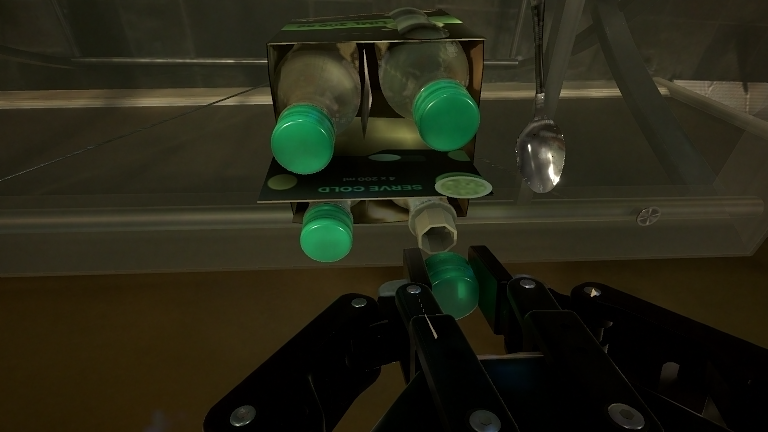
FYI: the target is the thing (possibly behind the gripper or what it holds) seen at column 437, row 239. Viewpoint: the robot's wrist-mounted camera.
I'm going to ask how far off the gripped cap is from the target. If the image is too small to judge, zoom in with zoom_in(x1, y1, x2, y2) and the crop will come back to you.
zoom_in(360, 170, 520, 330)
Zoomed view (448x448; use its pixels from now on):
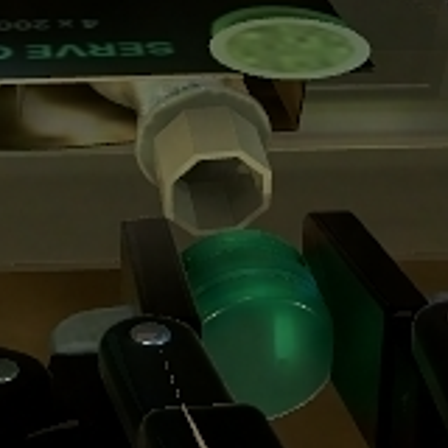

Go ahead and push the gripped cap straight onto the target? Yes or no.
No. Swing the gripped cap's tail end 6.9° away from the viewer, pivoting on its leading end. Shift the gripped cap 1.6 mm to the right and 1.8 mm toward the viewer. Then slide it straight on.
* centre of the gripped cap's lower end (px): x=233, y=292
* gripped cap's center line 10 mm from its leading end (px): x=246, y=332
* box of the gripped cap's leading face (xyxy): [155, 227, 311, 353]
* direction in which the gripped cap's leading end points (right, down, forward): [-0.05, -0.47, 0.88]
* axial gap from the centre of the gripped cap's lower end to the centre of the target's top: 22.3 mm
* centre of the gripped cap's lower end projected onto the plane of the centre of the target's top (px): x=210, y=204
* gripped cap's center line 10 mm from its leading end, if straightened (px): x=246, y=338
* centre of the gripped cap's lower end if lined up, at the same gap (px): x=241, y=282
